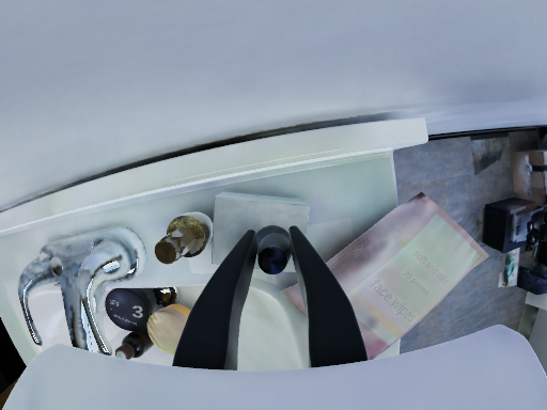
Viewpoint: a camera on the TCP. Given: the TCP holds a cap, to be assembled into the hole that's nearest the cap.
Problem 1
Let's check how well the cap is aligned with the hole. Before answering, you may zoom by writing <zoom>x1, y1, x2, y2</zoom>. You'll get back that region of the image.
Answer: <zoom>220, 190, 330, 300</zoom>
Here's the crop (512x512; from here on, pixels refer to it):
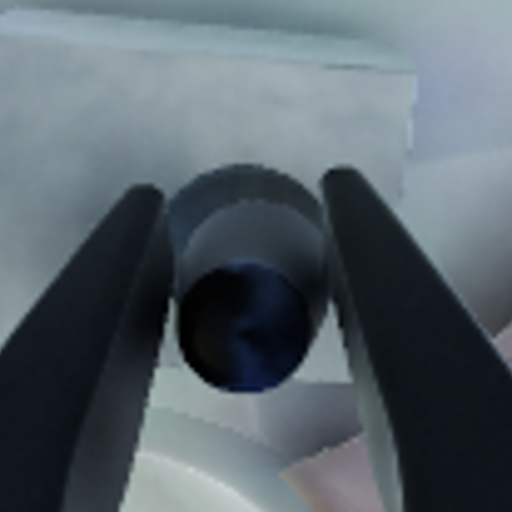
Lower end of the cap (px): (257, 276)
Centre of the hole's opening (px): (244, 251)
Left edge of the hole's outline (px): (155, 245)
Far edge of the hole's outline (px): (239, 334)
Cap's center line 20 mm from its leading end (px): (250, 304)
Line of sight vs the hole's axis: 17 degrees
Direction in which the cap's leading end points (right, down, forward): [0.06, -0.02, 1.00]
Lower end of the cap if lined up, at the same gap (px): (243, 262)
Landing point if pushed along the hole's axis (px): (258, 264)
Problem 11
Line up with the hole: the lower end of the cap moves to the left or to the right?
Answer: Left
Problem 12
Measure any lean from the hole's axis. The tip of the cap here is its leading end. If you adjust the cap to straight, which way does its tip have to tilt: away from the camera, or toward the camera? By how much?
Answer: Toward the camera, 8 degrees
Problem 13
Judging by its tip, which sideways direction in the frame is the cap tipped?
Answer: Right
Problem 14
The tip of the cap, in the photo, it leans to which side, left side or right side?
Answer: right
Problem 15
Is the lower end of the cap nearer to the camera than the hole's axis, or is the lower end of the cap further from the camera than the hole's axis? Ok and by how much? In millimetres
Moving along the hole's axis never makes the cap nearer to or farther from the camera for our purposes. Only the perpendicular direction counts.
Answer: 2 mm further
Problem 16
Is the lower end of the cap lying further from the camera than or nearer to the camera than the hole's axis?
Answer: Further
